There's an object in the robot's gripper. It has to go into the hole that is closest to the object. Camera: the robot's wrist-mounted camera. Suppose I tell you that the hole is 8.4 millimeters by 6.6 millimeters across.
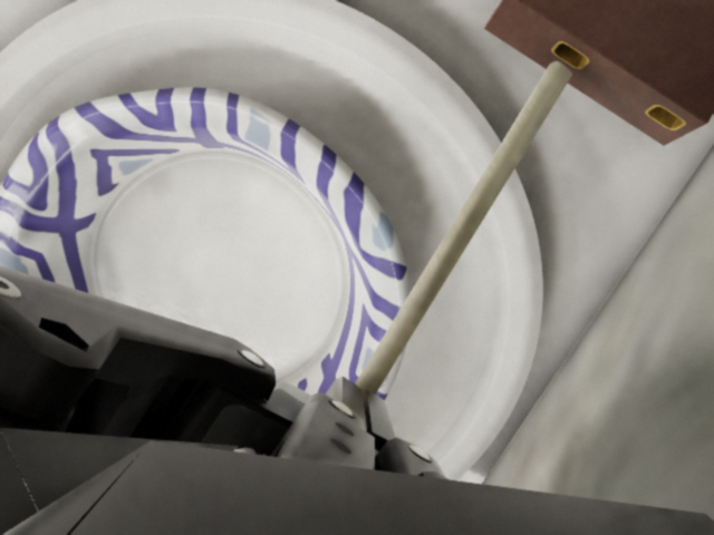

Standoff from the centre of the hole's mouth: 0.004 m
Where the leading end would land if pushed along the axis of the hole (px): [569, 54]
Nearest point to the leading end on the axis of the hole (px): [561, 69]
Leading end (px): [561, 68]
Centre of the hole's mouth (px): [570, 55]
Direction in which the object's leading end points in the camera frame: [0.53, -0.83, 0.15]
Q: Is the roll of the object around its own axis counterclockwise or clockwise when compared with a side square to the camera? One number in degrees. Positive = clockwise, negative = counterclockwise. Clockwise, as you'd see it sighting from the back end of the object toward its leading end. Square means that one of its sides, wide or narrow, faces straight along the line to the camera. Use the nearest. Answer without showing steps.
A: 18
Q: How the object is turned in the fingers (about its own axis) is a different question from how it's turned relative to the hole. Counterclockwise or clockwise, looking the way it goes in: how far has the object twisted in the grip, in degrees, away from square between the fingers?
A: clockwise, 9 degrees
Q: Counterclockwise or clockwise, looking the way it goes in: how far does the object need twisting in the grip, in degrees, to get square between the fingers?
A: counterclockwise, 9 degrees
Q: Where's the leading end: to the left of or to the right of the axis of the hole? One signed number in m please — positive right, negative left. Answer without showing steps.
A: 0.000
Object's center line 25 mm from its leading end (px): [514, 145]
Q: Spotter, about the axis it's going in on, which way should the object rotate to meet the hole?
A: Counterclockwise
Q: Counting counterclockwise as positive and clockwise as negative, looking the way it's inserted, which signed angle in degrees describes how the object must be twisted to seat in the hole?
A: 10°
